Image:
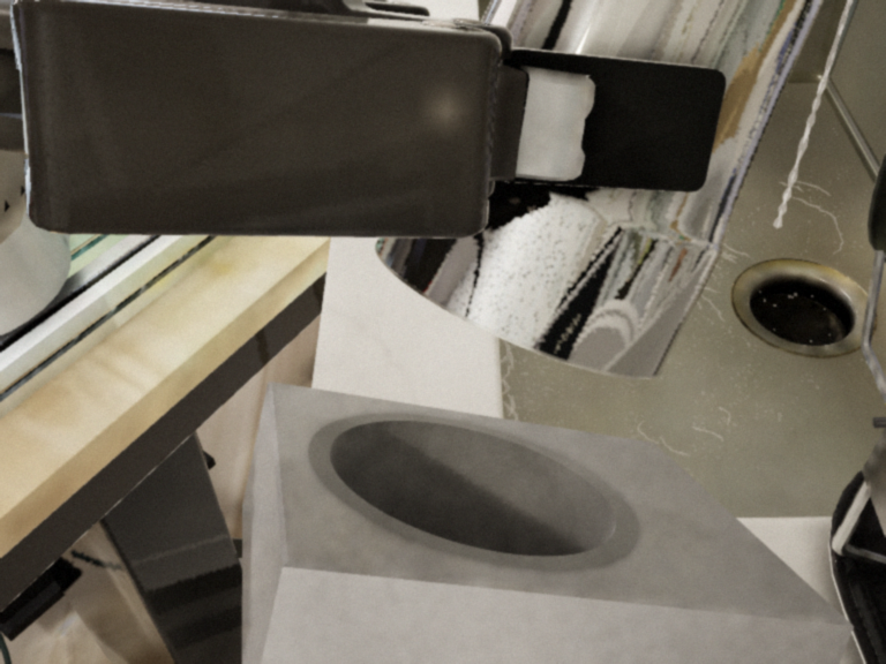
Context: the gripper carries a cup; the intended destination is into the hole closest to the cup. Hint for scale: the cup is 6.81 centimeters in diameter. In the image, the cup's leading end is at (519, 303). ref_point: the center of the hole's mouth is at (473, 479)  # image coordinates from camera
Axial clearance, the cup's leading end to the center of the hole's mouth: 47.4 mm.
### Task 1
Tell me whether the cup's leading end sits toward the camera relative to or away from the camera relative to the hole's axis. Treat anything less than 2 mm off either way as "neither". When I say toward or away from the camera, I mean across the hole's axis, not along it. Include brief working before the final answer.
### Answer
Leading end at (519, 303), hole at (473, 479)
Gap along the axis ≈ 47.4 mm
Pushed straight in, it lands at (466, 497)
Its miss has a component of 19.2 px toward the camera
Scale that way ≈ 1.62 px/mm
Offset = 19.2 / 1.62 = 11.9 mm
Answer: Toward
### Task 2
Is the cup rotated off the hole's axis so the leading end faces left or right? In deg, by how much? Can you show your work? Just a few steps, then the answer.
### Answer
Leading end at (519, 303)
50 mm back along its center line: (618, 85)
If it were straight, that would be at (581, 74)
The difference has a component of 38.4 px right
At about 4.88 px/mm, that's 38.4 / 4.88 = 7.9 mm
Its rear end leans asin(7.9 / 50) = 9° that way, so its leading end points left
Answer: Left, 9°
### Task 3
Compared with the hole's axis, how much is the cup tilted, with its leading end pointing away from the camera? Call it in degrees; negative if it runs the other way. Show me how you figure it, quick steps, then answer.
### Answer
If it were straight, the cup would be seen about 80° from end-on
It's seen about 77° from end-on
Its rear end leans 80 - 77 = 3° toward the camera, so its leading end points away from the camera
Answer: 3
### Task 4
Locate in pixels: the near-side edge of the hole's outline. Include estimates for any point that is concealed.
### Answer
(456, 542)
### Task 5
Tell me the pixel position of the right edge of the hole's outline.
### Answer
(615, 519)
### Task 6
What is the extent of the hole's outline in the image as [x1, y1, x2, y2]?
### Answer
[330, 421, 614, 556]
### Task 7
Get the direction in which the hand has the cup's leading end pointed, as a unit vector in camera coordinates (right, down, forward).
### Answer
[-0.38, 0.88, 0.28]
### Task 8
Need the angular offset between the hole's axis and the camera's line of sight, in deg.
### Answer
68°
